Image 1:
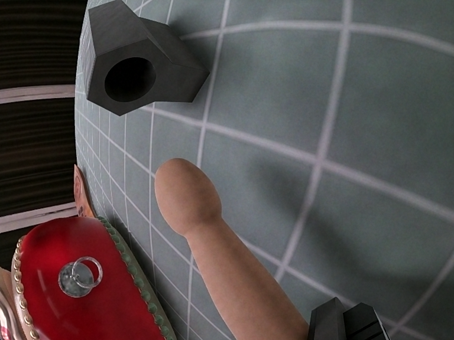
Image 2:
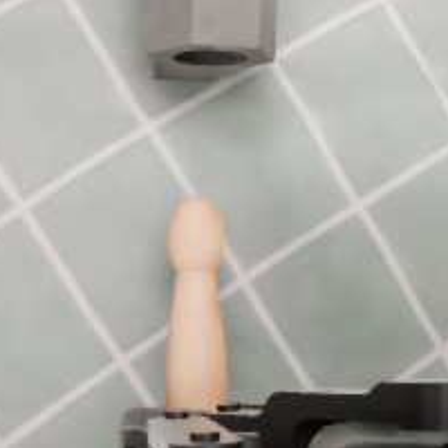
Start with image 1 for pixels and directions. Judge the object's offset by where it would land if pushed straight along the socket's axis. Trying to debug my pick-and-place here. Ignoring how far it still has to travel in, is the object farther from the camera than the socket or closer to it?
Farther
